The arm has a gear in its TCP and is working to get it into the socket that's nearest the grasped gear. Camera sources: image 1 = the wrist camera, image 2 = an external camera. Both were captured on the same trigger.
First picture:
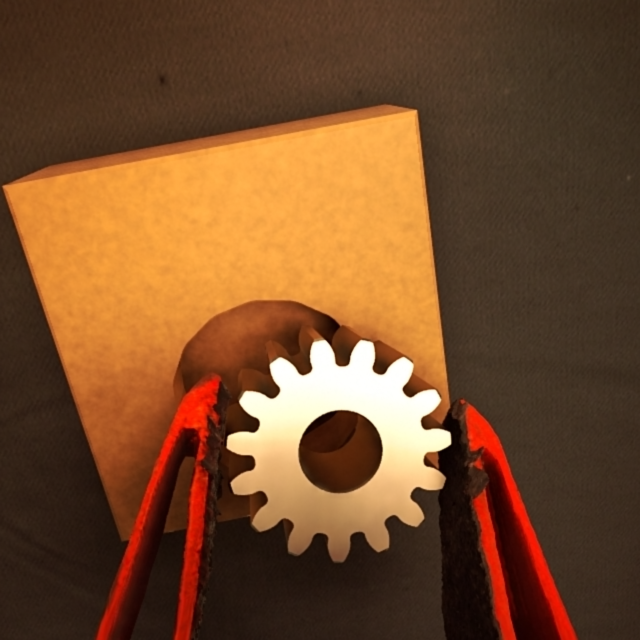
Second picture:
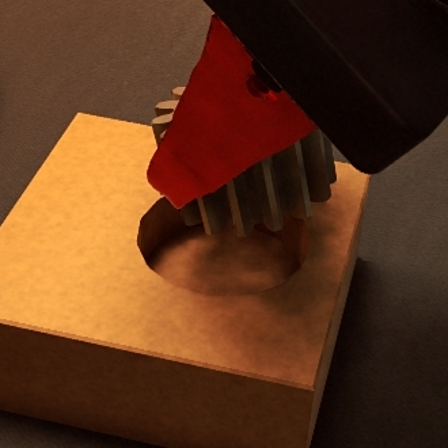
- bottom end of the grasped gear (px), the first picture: [323, 419]
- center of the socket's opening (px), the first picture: [271, 391]
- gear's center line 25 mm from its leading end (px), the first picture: [340, 451]
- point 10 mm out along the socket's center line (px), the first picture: [273, 411]
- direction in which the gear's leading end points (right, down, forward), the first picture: [-0.12, -0.09, 0.99]
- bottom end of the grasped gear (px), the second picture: [255, 190]
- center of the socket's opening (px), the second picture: [224, 235]
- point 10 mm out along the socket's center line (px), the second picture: [225, 205]
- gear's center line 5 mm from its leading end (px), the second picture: [251, 173]
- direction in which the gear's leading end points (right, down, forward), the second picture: [0.16, 0.78, 0.60]
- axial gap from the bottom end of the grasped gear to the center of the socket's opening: 8.1 mm
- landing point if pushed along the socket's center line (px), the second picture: [253, 214]
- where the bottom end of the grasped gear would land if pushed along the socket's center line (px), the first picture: [320, 402]

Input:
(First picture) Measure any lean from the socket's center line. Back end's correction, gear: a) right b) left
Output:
b

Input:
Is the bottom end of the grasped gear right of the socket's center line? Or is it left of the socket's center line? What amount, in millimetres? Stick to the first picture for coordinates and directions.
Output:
right, 10.7 mm

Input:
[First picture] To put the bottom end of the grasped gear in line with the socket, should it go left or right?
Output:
left

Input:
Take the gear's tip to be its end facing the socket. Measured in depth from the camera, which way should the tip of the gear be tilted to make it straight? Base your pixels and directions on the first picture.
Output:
Toward the camera

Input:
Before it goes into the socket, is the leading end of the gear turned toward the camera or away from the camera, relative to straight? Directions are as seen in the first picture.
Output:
away

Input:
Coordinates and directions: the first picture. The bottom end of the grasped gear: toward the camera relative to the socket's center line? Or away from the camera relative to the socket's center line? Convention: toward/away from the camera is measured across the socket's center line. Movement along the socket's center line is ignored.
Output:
away

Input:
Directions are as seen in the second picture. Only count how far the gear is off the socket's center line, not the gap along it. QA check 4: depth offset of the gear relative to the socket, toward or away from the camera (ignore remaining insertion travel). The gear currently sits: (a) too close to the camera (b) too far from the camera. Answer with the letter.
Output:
b

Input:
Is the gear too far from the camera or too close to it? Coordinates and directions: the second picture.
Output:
Too far from the camera, by 9.0 mm.

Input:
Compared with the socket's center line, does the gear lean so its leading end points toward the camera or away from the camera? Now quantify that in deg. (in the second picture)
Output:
toward, 7°

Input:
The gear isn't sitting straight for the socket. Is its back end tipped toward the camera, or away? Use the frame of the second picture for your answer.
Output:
Away
